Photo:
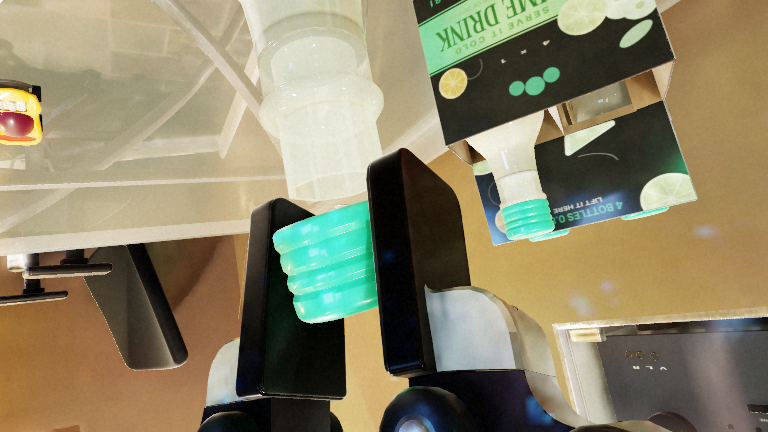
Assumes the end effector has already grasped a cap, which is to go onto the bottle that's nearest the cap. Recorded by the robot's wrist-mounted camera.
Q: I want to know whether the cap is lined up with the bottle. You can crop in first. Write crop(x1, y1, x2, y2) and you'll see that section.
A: crop(200, 150, 420, 370)
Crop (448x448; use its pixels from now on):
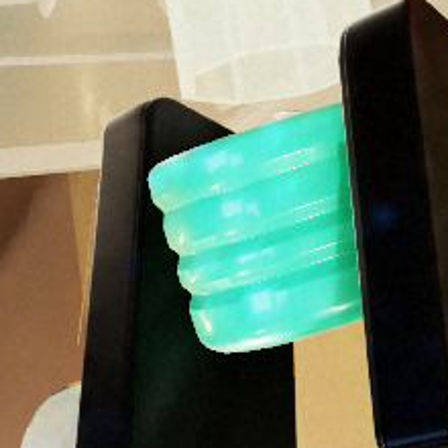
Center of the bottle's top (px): [278, 74]
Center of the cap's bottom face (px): [279, 128]
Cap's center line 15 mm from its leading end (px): [328, 281]
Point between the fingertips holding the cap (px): [307, 101]
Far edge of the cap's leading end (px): [279, 136]
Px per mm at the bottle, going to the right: 10.3
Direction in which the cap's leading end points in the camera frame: [-0.31, -0.95, 0.02]
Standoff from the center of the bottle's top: 5.8 mm
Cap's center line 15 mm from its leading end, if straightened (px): [308, 287]
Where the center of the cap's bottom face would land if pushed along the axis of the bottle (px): [268, 70]
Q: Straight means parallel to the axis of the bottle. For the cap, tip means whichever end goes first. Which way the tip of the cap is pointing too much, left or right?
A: It points too much to the left.
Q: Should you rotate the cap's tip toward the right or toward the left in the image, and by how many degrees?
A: Toward the right, 7°
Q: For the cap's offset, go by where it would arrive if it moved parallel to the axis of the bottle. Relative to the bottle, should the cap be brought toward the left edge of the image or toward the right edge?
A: It should be brought toward the right edge.
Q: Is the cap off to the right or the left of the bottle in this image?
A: The left
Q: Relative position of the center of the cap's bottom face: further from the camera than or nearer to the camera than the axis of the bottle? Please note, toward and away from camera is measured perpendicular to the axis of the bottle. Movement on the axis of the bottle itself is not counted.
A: Nearer
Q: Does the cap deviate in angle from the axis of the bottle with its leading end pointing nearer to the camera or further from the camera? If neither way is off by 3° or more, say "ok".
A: Nearer
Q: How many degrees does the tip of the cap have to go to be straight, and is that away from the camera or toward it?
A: 9°, away from the camera
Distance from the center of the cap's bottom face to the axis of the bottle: 2.4 mm
